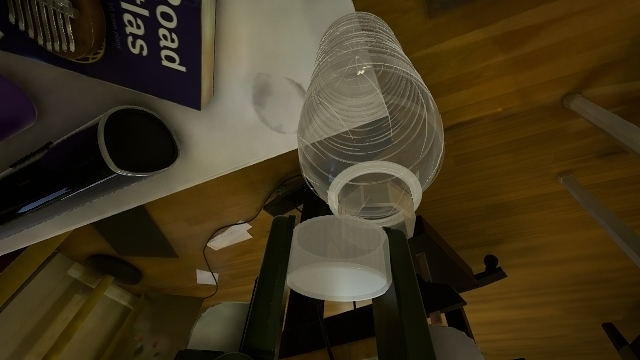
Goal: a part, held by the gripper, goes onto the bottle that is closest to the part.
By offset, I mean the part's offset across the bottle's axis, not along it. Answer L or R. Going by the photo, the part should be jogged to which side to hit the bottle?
R

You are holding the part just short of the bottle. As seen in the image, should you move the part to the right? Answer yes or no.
Yes

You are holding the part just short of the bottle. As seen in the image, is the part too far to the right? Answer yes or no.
No

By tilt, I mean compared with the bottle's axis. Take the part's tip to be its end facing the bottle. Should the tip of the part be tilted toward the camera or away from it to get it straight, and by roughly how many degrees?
Away from the camera, 8.6°

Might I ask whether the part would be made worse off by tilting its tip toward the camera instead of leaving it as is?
Yes
